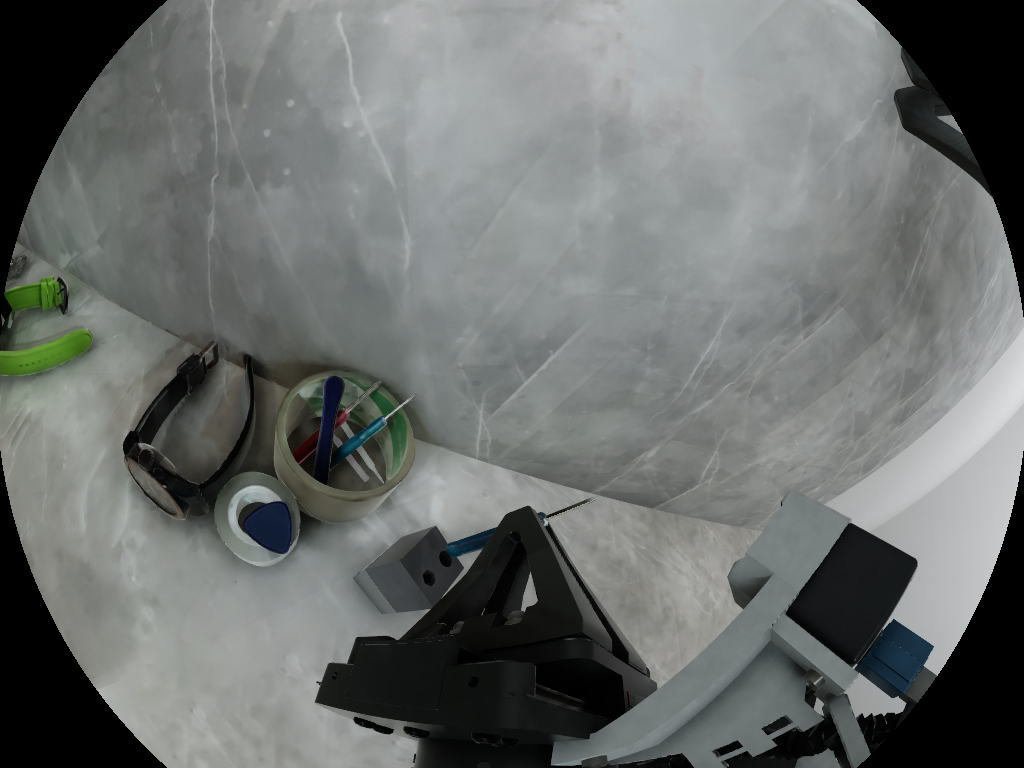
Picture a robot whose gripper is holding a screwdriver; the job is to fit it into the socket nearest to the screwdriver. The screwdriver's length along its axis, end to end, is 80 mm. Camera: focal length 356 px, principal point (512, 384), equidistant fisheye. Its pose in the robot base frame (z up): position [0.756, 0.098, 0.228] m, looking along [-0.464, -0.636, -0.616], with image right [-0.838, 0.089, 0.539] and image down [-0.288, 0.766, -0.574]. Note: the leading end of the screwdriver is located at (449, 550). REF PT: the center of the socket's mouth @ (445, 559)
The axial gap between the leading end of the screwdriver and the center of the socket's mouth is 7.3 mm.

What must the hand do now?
Tilt the screwdriver's tail end 3.5 degrees closer to the camera, pivoting on its leading end. Shift the screwdriver 0.0037 m down in the image and 0.0036 m farther from the camera. Then push it straight in.
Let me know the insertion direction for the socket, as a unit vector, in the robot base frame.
[0.38, 0.06, -0.92]
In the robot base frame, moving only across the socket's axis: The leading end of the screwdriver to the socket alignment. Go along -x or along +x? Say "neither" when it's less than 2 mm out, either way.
-x
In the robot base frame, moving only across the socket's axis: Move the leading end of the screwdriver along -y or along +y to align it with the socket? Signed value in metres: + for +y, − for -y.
0.0023
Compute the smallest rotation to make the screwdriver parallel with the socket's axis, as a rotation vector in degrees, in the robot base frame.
[-2, 3, 0]
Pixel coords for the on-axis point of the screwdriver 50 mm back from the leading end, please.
(536, 521)
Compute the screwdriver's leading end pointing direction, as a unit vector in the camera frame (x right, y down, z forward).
[-0.84, 0.46, 0.30]
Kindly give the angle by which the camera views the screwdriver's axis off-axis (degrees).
52.6 degrees
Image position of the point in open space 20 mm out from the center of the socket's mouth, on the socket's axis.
(474, 551)
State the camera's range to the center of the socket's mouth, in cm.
19.3 cm
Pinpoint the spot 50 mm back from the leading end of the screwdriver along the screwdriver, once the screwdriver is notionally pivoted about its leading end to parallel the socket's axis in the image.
(533, 523)
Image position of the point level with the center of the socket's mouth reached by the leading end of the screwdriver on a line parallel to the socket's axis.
(439, 553)
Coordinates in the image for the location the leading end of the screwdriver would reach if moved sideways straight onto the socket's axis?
(455, 556)
